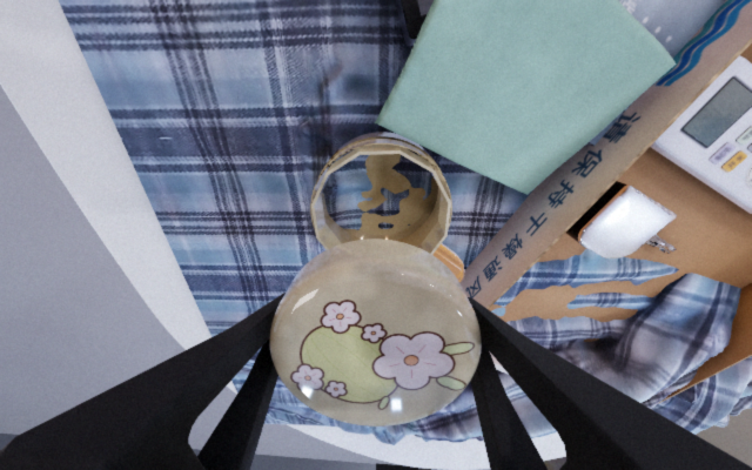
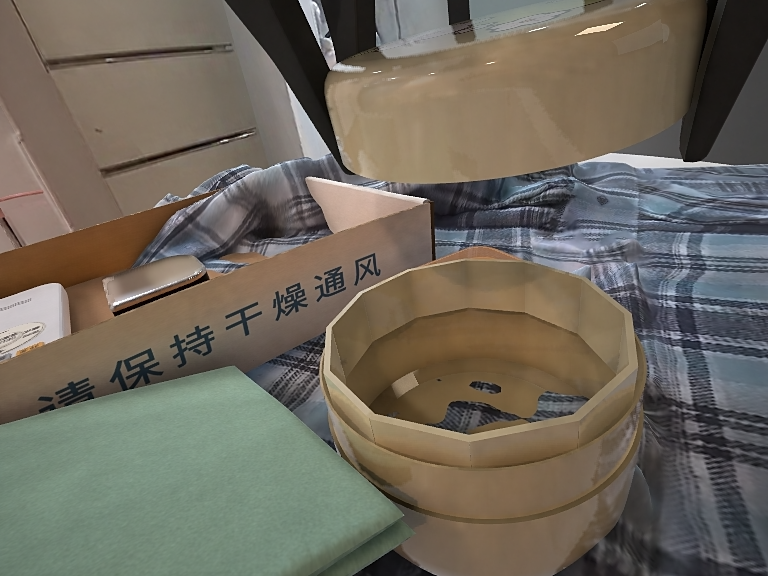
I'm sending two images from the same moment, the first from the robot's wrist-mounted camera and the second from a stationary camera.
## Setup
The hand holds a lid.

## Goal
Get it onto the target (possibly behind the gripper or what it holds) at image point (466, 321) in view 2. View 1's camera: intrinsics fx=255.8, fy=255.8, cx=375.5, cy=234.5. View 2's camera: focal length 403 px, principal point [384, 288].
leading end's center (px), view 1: [375, 323]
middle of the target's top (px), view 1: [381, 221]
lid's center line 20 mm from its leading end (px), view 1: [374, 364]
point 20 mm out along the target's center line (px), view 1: [380, 241]
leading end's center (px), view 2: [494, 119]
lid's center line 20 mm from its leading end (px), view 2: [488, 19]
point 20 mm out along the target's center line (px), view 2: [459, 241]
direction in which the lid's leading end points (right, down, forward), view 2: [0.22, 0.81, 0.55]
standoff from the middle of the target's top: 40 mm
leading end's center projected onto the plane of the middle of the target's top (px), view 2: [499, 269]
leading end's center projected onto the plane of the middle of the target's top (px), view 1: [377, 266]
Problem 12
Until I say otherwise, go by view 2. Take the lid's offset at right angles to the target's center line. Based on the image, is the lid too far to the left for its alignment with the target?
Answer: No
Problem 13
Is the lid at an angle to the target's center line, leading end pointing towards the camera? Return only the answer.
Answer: no
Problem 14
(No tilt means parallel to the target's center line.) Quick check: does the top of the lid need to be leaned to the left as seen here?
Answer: No.
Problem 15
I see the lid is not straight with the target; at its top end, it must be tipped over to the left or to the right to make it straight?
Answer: It must be tipped to the right.
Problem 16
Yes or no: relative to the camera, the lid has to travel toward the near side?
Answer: Yes
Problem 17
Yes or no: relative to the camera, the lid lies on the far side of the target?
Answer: Yes
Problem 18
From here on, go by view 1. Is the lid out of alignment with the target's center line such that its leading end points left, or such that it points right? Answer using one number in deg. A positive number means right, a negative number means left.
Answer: -0.2
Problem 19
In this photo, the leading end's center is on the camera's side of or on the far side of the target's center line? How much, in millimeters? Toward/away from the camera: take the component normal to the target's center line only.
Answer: far side, 27 mm
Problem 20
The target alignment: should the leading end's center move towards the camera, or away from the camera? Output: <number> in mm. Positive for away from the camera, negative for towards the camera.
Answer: -27
